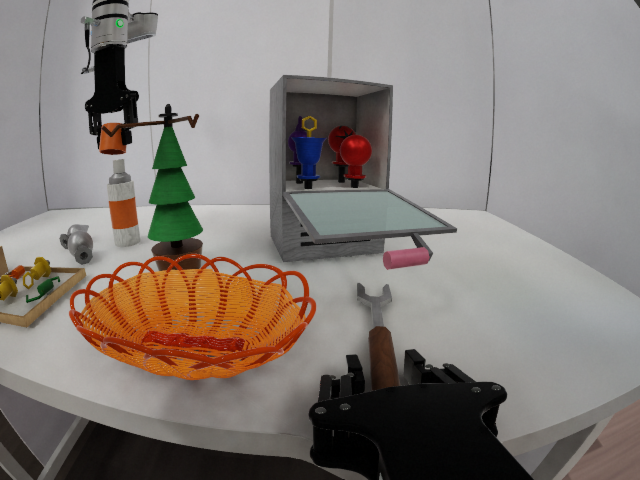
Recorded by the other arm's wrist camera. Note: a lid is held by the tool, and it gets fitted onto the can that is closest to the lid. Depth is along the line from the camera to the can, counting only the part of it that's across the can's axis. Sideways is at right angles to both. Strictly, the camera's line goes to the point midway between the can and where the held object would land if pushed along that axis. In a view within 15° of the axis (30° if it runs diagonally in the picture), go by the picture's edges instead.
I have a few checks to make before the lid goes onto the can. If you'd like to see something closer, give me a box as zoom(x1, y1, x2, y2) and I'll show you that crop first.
zoom(70, 100, 170, 200)
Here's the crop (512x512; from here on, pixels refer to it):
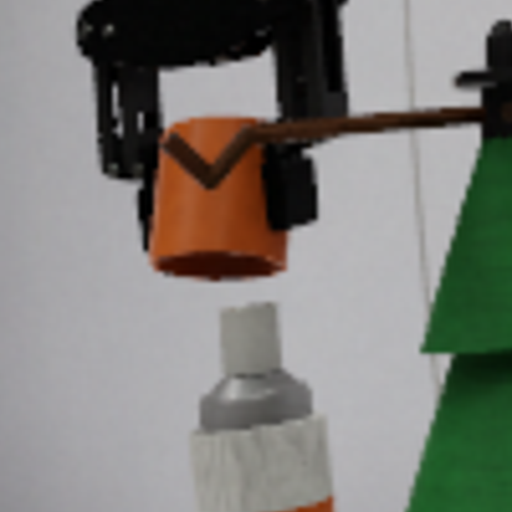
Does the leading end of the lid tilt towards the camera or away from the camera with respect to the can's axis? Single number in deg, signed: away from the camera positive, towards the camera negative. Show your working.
If it were straight, the lid would be seen about 90° from end-on
It's seen about 102° from end-on
Its rear end leans 102 - 90 = 12° away from the camera, so its leading end points towards the camera
So: -12
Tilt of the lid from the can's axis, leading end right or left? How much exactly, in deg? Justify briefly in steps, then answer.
Leading end at (218, 267)
30 mm back along its center line: (227, 167)
If it were straight, that would be at (213, 165)
The difference has a component of 13.4 px right
At about 3.24 px/mm, that's 13.4 / 3.24 = 4.1 mm
Its rear end leans asin(4.1 / 30) = 8° that way, so its leading end points left
So: left, 8°
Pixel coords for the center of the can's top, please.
(248, 305)
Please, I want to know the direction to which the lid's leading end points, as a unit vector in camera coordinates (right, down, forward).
[-0.01, 1.00, 0.07]
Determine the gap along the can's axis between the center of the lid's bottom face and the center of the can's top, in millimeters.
12.3 mm
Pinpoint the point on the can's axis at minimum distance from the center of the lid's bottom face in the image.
(245, 263)
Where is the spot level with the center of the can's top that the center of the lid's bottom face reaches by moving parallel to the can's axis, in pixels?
(220, 308)
